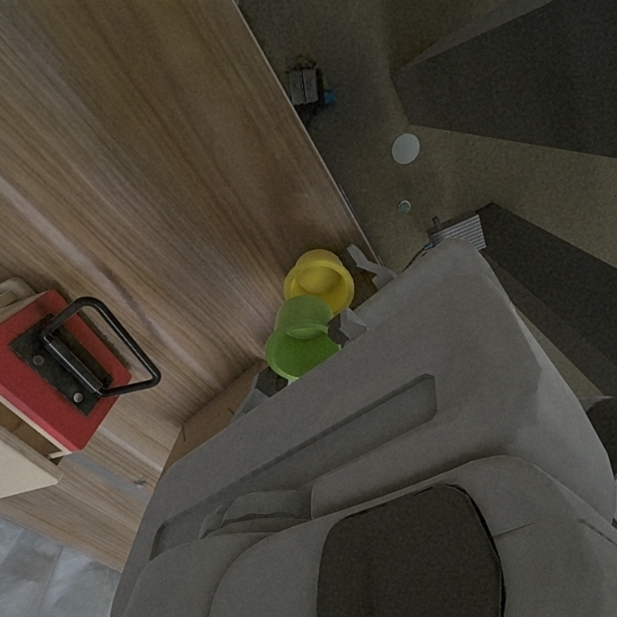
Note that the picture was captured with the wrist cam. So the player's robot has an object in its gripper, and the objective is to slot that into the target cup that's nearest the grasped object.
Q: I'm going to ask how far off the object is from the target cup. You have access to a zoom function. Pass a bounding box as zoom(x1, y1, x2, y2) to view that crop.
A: zoom(240, 250, 380, 390)
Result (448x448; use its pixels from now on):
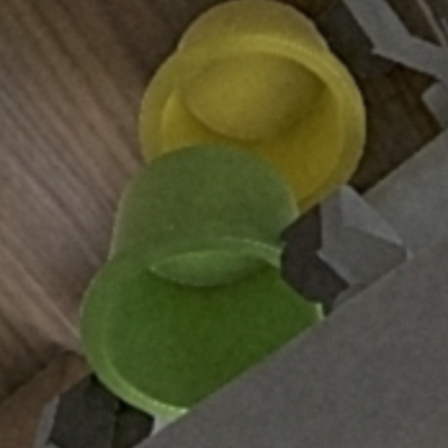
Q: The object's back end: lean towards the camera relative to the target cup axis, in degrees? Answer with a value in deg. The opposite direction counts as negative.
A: -4
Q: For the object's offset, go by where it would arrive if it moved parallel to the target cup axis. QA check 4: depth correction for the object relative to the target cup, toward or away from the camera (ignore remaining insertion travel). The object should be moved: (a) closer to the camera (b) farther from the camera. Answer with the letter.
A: a
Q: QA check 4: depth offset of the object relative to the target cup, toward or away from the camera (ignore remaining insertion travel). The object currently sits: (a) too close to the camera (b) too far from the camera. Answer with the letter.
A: b
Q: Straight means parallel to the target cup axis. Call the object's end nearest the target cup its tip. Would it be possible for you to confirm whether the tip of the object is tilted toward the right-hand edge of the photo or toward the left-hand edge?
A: It is tilted toward the left-hand edge.
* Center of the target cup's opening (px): (252, 135)
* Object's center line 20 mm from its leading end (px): (209, 277)
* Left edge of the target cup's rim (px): (159, 133)
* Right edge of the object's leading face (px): (296, 217)
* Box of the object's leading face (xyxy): [117, 142, 296, 286]
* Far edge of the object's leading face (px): (205, 286)
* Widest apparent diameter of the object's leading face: 179 px
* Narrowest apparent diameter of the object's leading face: 142 px
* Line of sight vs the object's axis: 37°
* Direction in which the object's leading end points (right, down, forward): [-0.03, -0.58, 0.81]
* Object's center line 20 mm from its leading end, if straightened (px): (203, 272)
